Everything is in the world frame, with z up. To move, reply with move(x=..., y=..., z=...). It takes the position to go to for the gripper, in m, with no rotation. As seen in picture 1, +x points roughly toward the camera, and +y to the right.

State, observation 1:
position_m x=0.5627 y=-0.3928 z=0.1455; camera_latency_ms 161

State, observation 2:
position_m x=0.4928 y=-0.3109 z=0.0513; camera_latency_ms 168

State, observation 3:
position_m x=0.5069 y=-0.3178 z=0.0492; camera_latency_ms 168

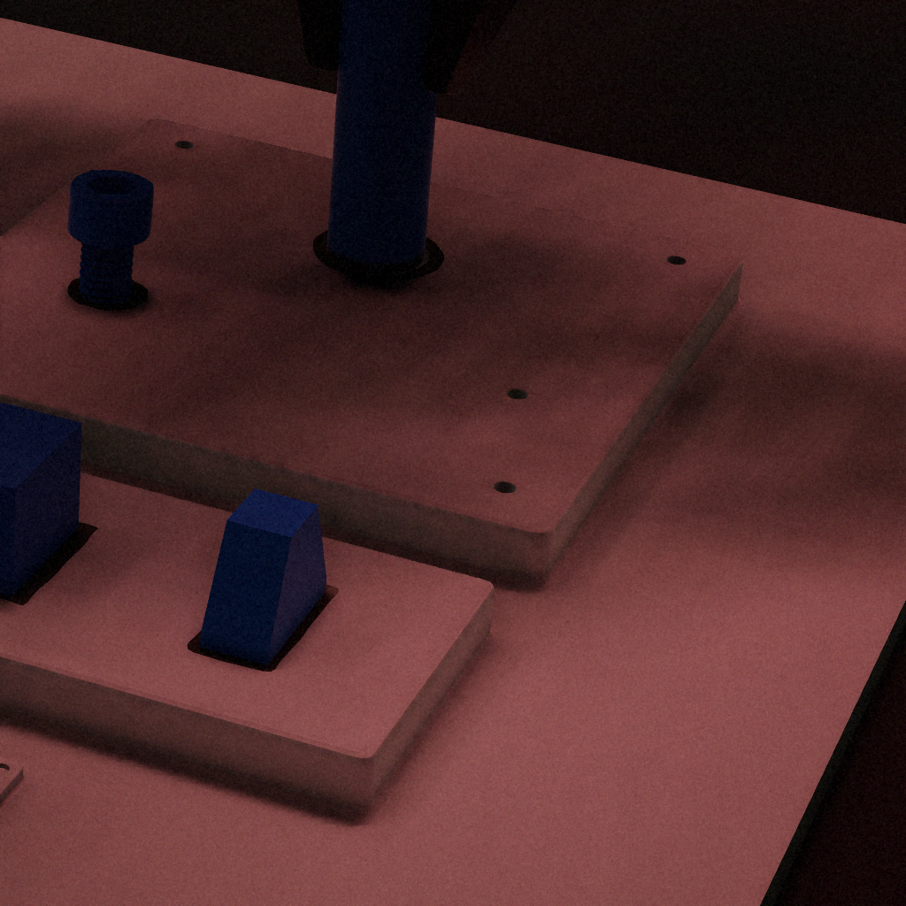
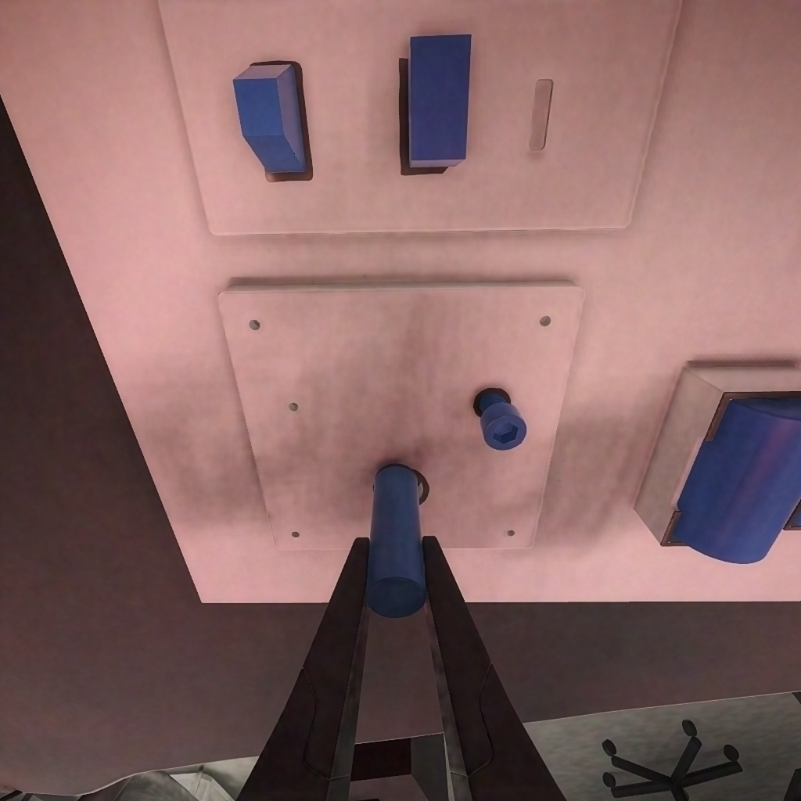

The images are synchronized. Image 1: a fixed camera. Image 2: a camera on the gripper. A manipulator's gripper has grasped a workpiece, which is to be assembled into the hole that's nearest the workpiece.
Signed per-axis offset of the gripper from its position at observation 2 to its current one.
x=0.0141 y=-0.0069 z=-0.0021
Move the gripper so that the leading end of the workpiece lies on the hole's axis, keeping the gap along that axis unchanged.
move(x=0.4998, y=-0.3185, z=0.0492)
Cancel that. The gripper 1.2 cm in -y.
move(x=0.5069, y=-0.3298, z=0.0492)
